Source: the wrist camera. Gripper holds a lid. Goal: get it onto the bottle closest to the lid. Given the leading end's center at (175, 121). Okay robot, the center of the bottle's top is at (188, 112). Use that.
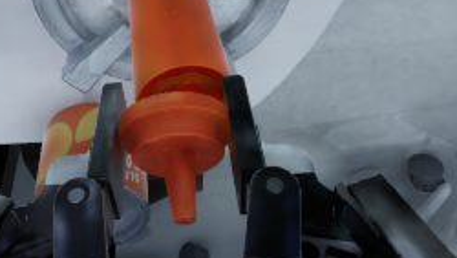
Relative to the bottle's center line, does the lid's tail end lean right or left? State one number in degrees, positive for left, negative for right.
4
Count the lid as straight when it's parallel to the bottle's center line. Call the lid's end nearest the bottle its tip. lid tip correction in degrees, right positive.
-4
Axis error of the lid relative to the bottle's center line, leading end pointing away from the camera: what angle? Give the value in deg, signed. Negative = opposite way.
-13
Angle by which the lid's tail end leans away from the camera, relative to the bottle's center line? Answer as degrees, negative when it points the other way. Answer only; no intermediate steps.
13
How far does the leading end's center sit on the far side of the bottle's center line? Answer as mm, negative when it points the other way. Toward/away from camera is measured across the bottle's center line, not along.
-5.9
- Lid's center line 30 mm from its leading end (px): (181, 221)
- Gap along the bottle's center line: 8.7 mm
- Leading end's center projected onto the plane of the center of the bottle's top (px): (172, 101)
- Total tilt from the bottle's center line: 14°
